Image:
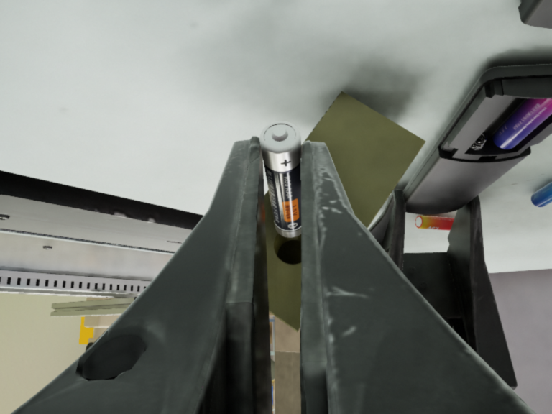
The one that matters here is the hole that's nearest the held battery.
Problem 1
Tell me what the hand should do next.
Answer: Swing the held battery's rear end 2° to the right and 18° toward the bottom of the picture, pivoting on its leading end. Shift the held battery 5.6 mm toward the bottom of the picture. Then guide it straight in.
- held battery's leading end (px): (290,225)
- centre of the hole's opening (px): (292,245)
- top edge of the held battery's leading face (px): (290,211)
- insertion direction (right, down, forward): [0.05, 0.25, 0.97]
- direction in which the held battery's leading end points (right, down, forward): [0.09, 0.54, 0.83]
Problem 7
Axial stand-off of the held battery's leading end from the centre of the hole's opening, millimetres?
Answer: Unclear from nearly end-on: roughly 0 to 16 mm. A look from the side would help.
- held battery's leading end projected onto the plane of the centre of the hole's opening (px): (291,228)
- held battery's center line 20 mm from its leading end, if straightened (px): (289,209)
